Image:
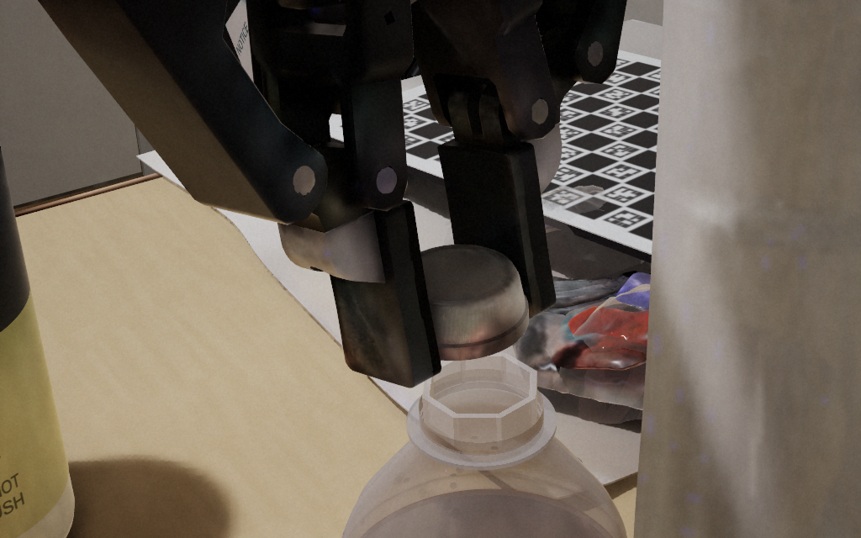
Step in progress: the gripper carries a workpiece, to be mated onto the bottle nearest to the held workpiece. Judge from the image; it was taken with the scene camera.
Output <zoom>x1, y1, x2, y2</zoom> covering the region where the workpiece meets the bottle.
<zoom>320, 210, 600, 490</zoom>
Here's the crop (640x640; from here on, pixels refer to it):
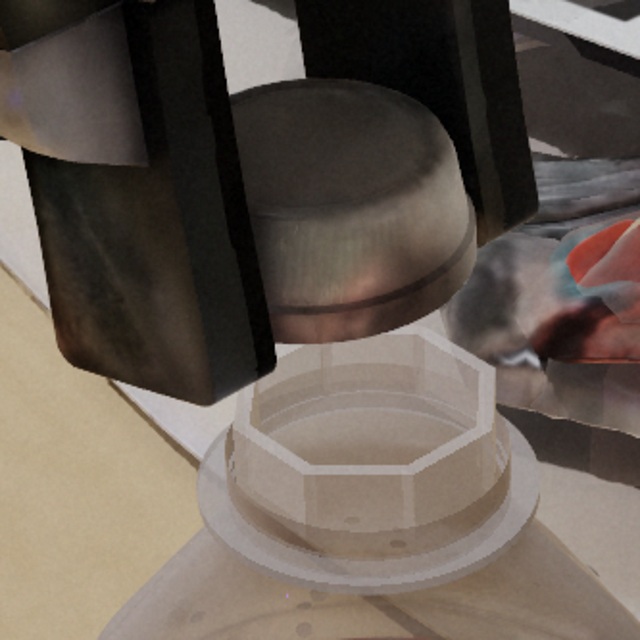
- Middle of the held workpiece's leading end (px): (314, 253)
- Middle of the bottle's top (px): (365, 396)
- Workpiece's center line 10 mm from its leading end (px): (308, 158)
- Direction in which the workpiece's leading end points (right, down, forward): [0.06, 0.87, 0.50]
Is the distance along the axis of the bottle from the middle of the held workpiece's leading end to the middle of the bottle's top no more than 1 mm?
No
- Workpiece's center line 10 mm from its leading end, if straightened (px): (310, 159)
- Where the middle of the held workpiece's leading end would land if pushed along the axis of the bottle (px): (317, 333)
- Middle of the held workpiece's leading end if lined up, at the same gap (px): (363, 315)
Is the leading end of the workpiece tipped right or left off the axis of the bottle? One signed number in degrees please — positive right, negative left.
+1
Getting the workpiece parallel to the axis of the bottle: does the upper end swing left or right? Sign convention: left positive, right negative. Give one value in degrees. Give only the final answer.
-1
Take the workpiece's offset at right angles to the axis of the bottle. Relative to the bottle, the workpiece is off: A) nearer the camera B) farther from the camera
B
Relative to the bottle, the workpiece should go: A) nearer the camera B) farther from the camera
A
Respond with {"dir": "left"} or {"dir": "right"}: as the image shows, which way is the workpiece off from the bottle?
{"dir": "left"}
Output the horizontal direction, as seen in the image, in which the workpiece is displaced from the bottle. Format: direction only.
left
